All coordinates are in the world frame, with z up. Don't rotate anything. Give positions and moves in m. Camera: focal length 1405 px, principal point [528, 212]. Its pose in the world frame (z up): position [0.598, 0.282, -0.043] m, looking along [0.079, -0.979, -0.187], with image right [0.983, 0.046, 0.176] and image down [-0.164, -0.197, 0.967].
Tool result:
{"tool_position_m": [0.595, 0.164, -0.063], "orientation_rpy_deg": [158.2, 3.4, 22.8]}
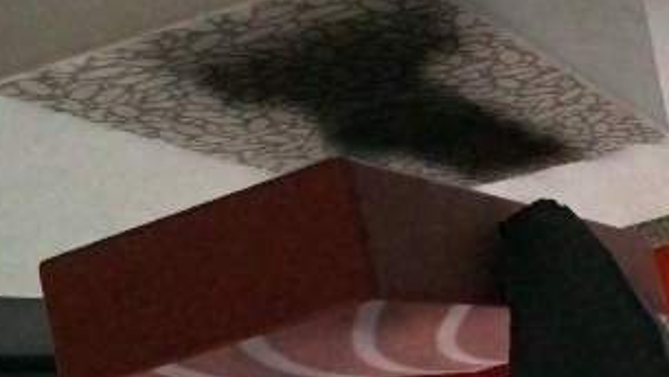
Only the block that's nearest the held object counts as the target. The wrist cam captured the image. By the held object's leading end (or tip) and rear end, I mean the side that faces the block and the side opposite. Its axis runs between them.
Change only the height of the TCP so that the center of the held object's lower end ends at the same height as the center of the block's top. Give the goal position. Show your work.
Now at [0.595, 0.164, -0.063]
Move by [0.000, 0.000, -0.010]
x: 0.595 + 0.000 = 0.595
y: 0.164 + 0.000 = 0.164
z: -0.063 - 0.010 = -0.073
Answer: [0.595, 0.164, -0.073]
